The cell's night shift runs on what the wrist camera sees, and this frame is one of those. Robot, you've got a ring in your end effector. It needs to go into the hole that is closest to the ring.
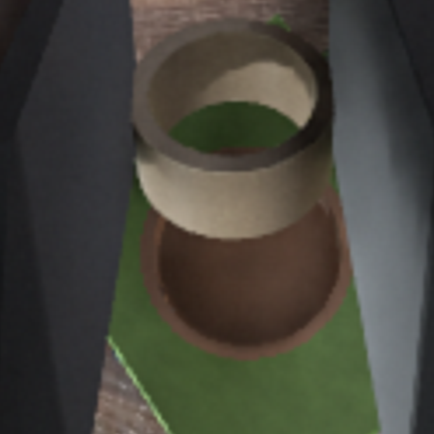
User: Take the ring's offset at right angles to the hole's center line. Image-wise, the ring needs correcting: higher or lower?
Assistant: Lower
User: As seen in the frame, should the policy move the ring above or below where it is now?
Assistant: Below
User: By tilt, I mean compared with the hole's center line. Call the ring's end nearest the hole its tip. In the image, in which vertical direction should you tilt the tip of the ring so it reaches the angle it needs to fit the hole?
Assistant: Up
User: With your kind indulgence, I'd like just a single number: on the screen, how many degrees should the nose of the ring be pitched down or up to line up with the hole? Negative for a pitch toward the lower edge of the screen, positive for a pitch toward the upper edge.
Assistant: +25°
